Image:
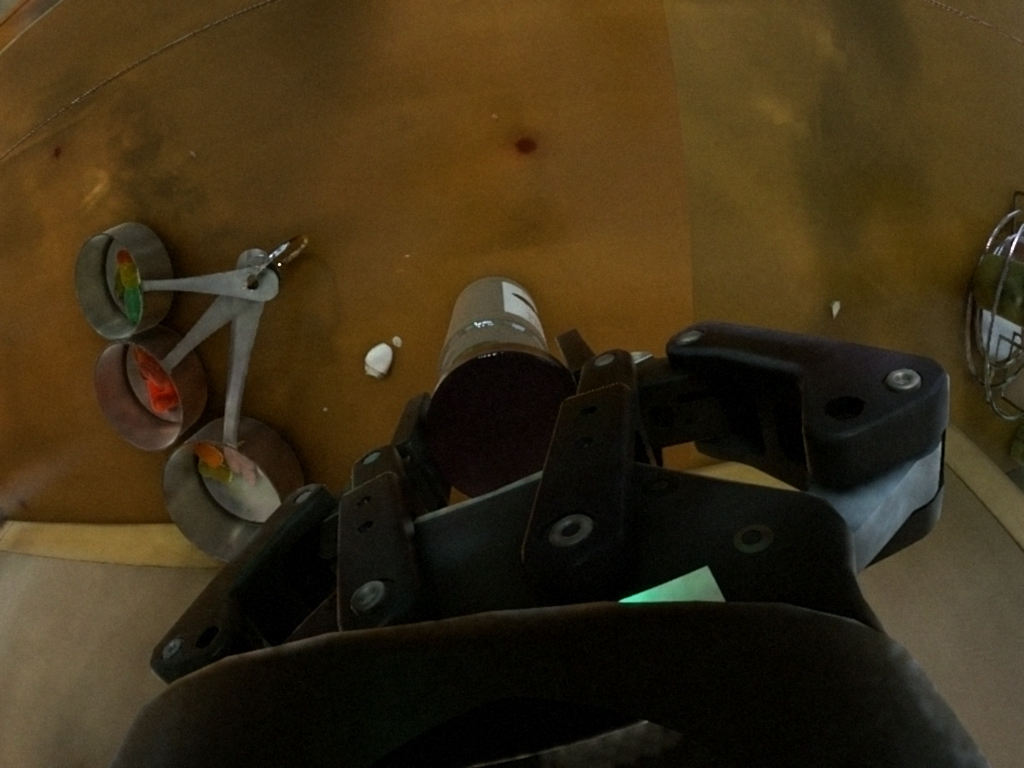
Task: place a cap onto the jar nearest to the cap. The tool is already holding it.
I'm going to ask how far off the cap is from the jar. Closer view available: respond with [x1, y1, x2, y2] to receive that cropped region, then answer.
[360, 240, 650, 530]
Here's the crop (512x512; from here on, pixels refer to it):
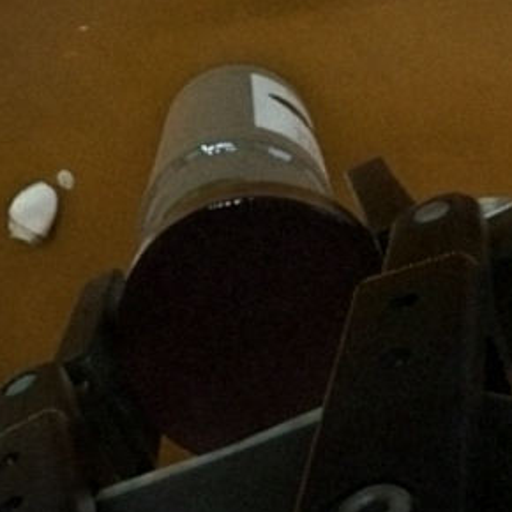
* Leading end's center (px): (261, 315)
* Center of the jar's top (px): (238, 260)
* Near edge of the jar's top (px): (235, 165)
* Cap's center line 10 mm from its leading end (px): (261, 338)
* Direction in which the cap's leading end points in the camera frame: [-0.01, -0.27, 0.96]
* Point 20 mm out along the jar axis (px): (239, 309)
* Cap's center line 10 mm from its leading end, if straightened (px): (263, 347)
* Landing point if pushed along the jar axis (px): (257, 241)

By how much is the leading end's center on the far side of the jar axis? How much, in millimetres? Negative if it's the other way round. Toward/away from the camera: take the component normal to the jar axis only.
-4.0

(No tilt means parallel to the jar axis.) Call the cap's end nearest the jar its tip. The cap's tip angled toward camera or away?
away

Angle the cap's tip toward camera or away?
toward

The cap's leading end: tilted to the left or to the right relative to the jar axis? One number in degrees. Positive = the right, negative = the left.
1
